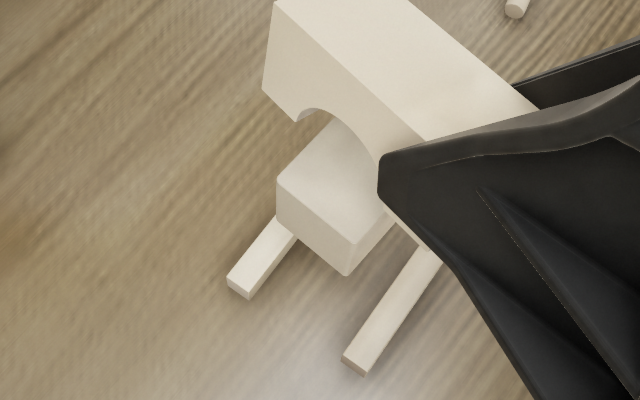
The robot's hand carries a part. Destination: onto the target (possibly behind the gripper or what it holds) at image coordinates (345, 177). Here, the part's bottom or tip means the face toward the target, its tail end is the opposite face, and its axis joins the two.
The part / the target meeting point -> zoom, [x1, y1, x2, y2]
[200, 10, 540, 350]
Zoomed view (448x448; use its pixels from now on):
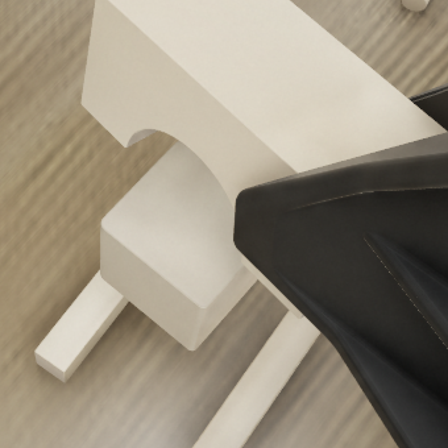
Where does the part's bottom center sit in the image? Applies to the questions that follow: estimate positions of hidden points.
(237, 173)
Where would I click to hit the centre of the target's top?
(191, 221)
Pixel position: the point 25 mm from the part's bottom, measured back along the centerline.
(269, 80)
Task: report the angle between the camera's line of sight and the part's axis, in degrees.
43 deg
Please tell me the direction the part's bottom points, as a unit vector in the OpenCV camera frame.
[-0.16, 0.59, 0.79]
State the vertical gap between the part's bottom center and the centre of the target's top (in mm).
26.8 mm
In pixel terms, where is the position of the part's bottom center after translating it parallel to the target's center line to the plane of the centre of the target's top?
(221, 231)
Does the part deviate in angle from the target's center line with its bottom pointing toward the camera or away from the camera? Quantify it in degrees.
toward, 14 deg
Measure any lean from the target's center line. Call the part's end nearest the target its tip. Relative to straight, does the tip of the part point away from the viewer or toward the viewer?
toward
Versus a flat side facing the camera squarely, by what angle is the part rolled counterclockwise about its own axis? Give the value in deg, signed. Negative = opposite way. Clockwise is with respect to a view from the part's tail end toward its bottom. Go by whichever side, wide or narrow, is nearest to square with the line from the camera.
-32
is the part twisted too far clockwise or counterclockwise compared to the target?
clockwise
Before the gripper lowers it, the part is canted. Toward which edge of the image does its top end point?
Right
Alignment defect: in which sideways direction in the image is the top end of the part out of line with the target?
Right
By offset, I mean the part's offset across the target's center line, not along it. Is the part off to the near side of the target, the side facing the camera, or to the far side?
near
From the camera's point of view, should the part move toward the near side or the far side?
Toward the far side.
